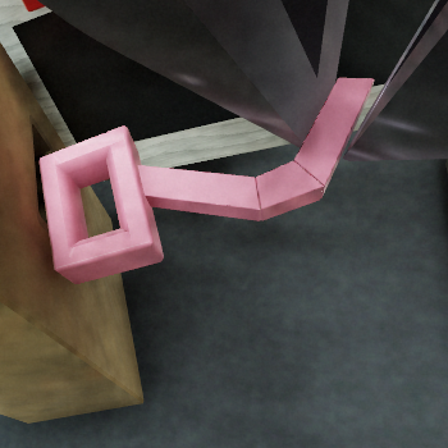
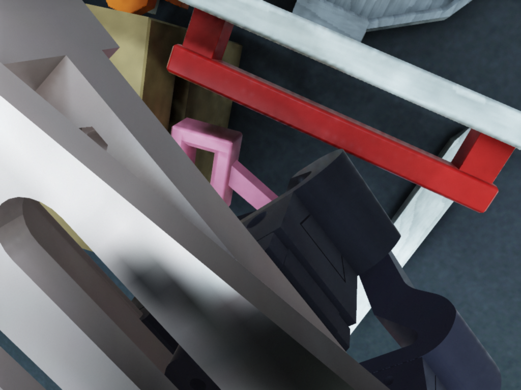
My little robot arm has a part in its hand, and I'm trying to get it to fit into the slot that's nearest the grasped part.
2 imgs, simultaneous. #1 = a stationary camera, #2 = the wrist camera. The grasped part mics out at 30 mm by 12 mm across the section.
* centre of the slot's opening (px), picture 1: (46, 180)
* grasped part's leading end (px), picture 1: (54, 221)
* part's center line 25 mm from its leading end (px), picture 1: (159, 187)
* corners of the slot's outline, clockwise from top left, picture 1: (31, 121), (52, 152), (62, 241), (38, 214)
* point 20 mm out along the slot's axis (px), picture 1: (120, 151)
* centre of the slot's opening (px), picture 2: (177, 118)
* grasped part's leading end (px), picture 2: (174, 159)
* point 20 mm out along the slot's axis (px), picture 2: (230, 131)
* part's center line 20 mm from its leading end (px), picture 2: (226, 174)
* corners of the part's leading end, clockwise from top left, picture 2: (170, 124), (185, 116), (177, 189), (163, 202)
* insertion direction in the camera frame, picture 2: [-0.95, -0.26, 0.16]
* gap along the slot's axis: 1.7 mm
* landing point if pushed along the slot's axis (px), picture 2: (170, 158)
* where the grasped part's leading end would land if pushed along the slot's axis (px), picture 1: (48, 223)

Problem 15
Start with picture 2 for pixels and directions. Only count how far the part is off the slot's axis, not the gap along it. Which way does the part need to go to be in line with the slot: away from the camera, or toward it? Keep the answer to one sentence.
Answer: It needs to go toward the camera.

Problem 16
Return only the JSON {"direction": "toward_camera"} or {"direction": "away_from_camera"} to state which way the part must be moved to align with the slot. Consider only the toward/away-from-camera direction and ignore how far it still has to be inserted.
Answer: {"direction": "toward_camera"}

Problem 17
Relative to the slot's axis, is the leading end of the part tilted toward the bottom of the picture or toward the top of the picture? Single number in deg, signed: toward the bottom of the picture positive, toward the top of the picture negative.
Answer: -1

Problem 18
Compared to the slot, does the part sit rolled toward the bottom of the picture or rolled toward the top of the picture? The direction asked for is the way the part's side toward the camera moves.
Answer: down

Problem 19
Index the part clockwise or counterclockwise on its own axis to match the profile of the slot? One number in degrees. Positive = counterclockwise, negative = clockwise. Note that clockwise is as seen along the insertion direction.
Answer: -9

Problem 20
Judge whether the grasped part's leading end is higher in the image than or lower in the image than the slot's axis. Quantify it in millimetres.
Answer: 14.5 mm lower

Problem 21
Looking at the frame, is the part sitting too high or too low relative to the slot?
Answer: Too low
